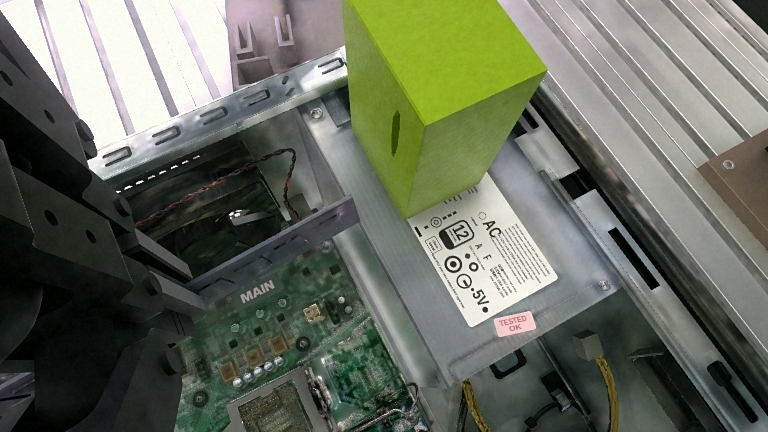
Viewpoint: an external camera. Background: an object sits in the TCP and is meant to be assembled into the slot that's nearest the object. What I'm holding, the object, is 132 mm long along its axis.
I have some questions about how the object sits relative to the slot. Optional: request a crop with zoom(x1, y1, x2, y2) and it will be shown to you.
zoom(170, 20, 510, 360)
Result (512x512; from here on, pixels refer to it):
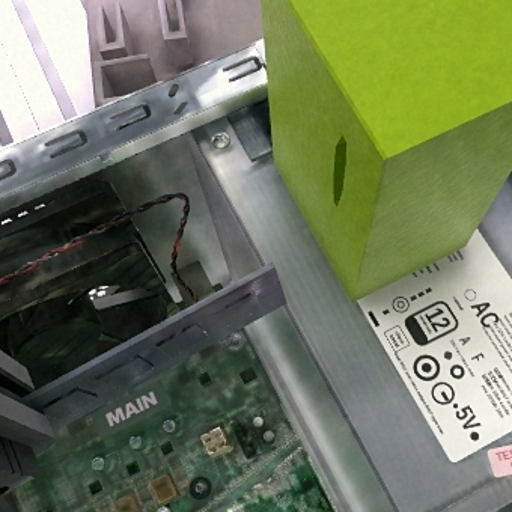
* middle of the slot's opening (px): (338, 174)
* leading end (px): (280, 284)
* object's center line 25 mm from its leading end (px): (179, 339)
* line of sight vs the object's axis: 87 degrees
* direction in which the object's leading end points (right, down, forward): [0.87, -0.48, 0.10]
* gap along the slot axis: 20.6 mm
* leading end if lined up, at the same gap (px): (251, 214)
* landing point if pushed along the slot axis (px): (362, 245)
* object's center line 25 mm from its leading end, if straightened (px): (176, 334)
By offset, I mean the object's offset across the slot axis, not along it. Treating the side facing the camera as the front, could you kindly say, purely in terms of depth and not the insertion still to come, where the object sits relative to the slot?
Behind it
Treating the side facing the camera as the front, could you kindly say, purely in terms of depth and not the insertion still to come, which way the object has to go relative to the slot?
Toward the front
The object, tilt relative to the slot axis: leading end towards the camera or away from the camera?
towards
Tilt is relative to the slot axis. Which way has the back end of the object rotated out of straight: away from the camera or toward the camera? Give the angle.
Away from the camera, 4°
